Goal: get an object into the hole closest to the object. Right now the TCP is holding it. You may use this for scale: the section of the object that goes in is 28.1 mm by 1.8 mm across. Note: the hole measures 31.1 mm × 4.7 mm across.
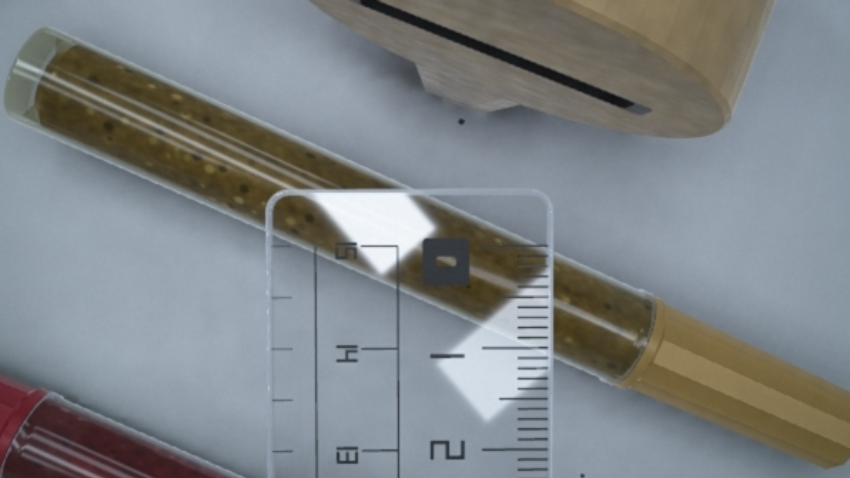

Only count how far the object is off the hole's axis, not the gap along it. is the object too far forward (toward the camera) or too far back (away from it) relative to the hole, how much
too far forward, 8.2 mm
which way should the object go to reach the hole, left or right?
right
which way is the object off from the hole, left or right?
left
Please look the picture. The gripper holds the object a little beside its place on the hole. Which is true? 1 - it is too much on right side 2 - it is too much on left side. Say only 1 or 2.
2
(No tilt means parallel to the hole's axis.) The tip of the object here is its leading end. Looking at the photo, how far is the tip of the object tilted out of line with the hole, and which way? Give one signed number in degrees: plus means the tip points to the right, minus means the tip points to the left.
-21°
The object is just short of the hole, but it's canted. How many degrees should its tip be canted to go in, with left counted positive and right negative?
-21°
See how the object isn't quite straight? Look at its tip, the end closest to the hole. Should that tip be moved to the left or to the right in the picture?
Right
